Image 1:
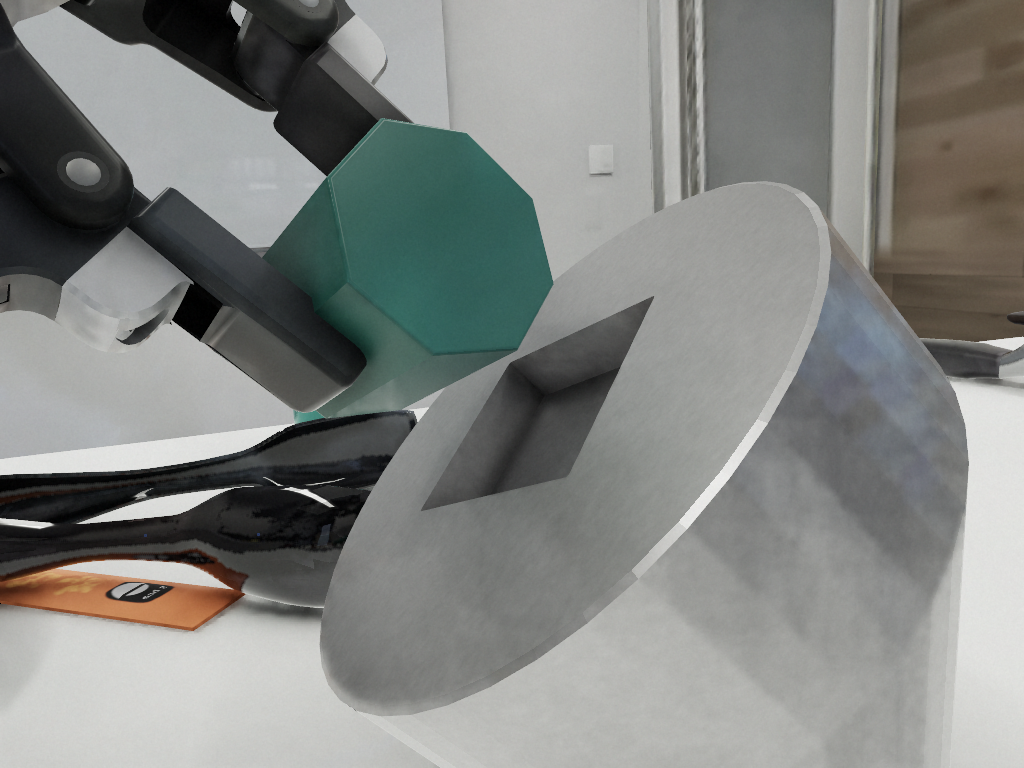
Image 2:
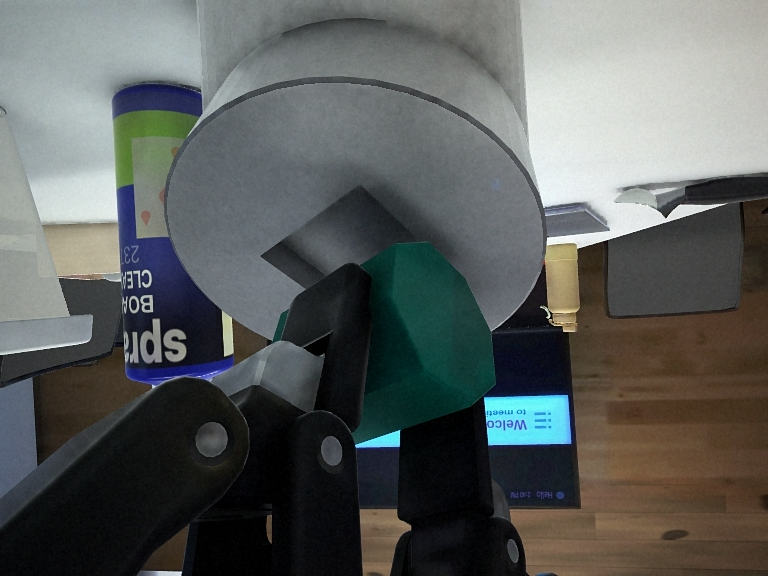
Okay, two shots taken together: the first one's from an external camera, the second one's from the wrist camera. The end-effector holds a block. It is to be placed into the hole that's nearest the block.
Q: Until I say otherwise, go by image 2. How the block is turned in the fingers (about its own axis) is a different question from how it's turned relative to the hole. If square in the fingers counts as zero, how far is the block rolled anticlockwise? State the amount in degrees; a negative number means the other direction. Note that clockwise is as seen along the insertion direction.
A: 1
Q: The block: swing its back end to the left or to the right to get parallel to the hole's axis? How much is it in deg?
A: Right, 1 degree
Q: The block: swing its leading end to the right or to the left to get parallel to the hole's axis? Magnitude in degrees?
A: Left, 1 degree
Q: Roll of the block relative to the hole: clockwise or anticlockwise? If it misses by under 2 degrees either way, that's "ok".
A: ok
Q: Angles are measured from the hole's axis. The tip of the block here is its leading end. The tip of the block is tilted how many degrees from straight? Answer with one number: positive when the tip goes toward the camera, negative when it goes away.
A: -2°
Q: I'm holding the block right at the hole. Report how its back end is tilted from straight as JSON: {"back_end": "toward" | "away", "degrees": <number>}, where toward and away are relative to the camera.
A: {"back_end": "toward", "degrees": 2}
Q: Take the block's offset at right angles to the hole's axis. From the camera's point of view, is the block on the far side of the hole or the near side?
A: The near side
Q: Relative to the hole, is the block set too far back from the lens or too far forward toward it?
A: Too far forward toward the lens, 2.7 mm.
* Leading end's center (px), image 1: (470, 352)
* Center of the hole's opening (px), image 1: (532, 407)
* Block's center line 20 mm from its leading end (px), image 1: (387, 279)
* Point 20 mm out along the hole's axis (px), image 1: (450, 330)
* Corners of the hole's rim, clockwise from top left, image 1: (509, 362), (655, 295), (567, 476), (419, 511)
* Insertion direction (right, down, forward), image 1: [0.69, 0.65, 0.32]
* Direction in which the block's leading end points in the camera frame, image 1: [0.71, 0.62, 0.32]
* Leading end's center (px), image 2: (388, 292)
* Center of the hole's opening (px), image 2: (354, 262)
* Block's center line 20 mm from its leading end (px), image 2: (381, 350)
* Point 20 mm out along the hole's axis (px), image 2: (345, 315)
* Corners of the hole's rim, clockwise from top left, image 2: (259, 256), (359, 184), (449, 269), (349, 320)
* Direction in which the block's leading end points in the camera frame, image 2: [0.09, -0.72, 0.69]
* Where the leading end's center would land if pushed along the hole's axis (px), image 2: (391, 261)
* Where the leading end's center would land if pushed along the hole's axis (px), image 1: (516, 394)
